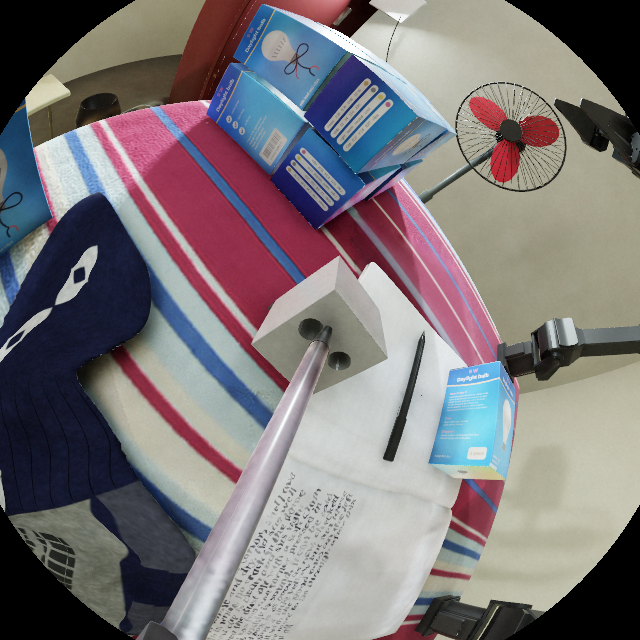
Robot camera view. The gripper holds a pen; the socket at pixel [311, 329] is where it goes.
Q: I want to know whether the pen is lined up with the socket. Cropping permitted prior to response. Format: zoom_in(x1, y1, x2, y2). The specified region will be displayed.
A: zoom_in(240, 290, 350, 400)
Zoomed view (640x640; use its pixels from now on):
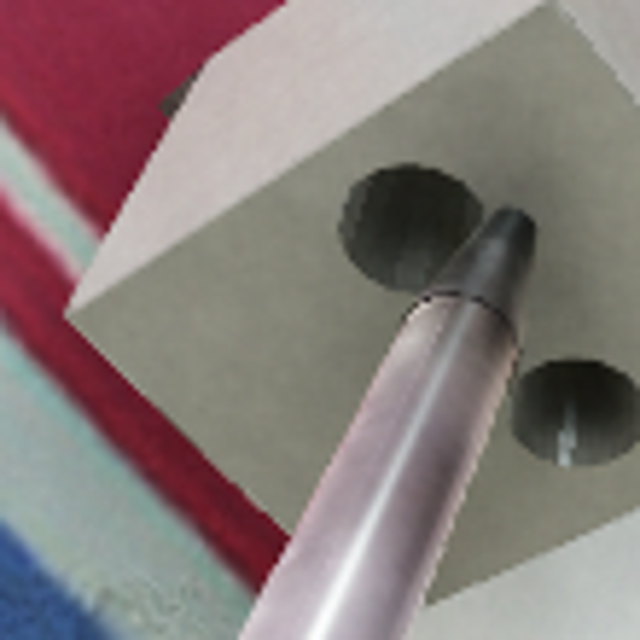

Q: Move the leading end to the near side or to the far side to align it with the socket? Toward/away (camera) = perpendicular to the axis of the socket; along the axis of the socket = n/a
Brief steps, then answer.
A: Leading end at [513, 225], socket at [413, 231]
Gap along the axis ≈ 1.0 mm
Pushed straight in, it lands at [514, 217]
Its miss has a component of 34.1 px to the near side
Scale that way ≈ 11.32 px/mm
Offset = 34.1 / 11.32 = 3.0 mm
Answer: Far side

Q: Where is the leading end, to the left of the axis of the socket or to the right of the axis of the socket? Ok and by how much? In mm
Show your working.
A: Leading end at [513, 225], socket at [413, 231]
Gap along the axis ≈ 1.0 mm
Pushed straight in, it lands at [514, 217]
Its miss has a component of 96.0 px right
Scale that way ≈ 13.51 px/mm
Offset = 96.0 / 13.51 = 7.1 mm
Answer: Right, 7.1 mm

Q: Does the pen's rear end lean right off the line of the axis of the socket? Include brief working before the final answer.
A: Leading end at [513, 225]
30 mm back along its center line: [403, 467]
If it were straight, that would be at [469, 508]
The difference has a component of 73.3 px left
At about 17.81 px/mm, that's 73.3 / 17.81 = 4.1 mm
Its rear end leans asin(4.1 / 30) = 8° that way, so its leading end points right
Answer: No

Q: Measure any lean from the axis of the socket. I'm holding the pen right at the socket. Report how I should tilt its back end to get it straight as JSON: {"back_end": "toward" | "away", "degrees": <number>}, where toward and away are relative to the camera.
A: {"back_end": "away", "degrees": 3}
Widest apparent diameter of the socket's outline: 155 px
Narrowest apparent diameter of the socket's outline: 127 px
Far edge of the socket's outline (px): [402, 293]
